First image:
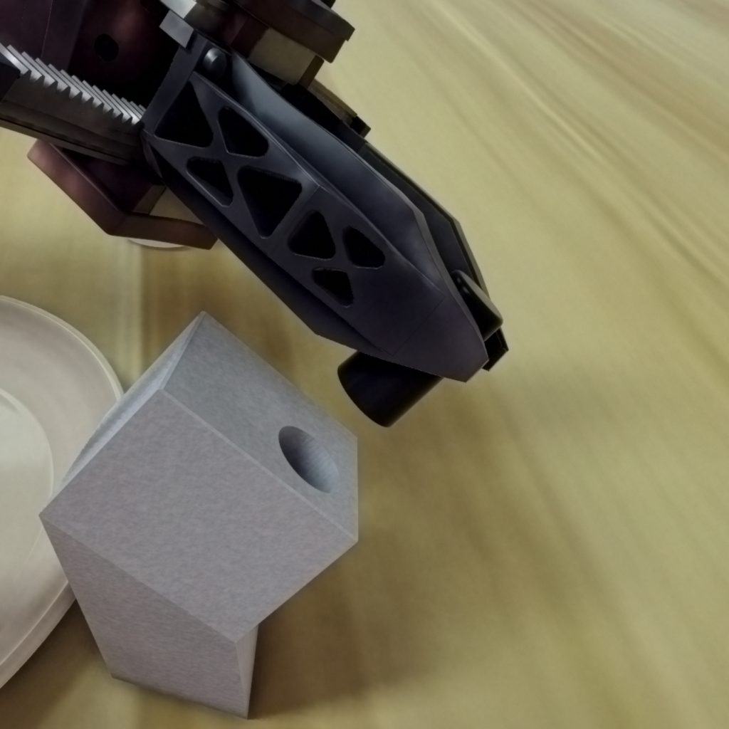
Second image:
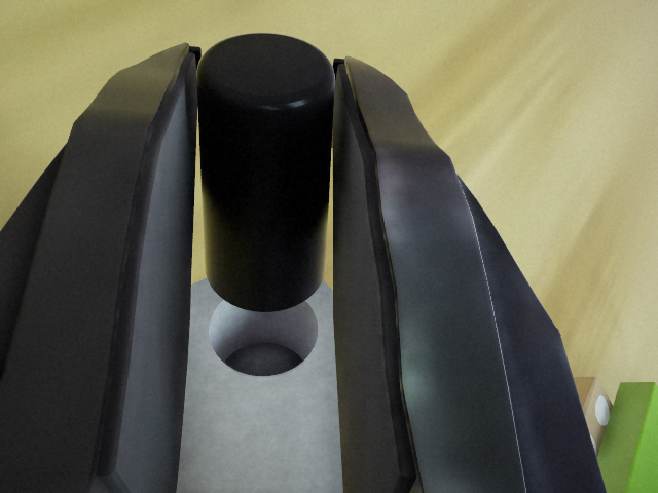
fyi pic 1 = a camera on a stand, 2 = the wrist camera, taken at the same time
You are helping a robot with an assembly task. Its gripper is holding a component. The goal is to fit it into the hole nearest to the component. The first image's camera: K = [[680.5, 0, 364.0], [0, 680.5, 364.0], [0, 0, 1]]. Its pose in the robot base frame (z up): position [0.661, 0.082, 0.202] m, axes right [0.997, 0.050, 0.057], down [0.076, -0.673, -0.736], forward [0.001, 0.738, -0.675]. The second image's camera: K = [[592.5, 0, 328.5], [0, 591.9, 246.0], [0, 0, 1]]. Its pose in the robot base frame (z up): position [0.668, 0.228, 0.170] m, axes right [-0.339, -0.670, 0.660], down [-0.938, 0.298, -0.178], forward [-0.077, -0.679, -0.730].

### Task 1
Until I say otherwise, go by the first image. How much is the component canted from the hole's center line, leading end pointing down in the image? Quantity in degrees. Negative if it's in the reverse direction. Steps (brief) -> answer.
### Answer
Leading end at (365, 396)
30 mm back along its center line: (479, 296)
If it were straight, that would be at (476, 294)
The difference has a component of 3.5 px down in the image
At about 5.32 px/mm, that's 3.5 / 5.32 = 0.7 mm
Its back end leans asin(0.7 / 30) = 1° that way, so its leading end points up in the image
Final answer: -1

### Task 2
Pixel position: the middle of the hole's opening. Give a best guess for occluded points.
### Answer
(310, 458)

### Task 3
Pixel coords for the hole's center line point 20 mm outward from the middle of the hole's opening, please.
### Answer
(377, 397)

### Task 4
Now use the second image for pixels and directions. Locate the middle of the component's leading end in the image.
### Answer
(265, 265)

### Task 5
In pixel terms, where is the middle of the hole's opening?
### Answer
(263, 327)

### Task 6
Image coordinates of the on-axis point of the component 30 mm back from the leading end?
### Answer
(266, 68)

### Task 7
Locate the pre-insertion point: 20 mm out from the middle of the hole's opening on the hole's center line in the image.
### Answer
(263, 246)

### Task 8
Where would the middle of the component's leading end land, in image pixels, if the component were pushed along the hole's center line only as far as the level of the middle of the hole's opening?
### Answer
(265, 337)

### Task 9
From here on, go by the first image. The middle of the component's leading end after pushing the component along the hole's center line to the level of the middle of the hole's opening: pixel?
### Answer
(304, 451)

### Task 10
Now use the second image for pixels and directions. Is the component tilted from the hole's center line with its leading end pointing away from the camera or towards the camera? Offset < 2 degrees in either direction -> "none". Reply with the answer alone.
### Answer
none
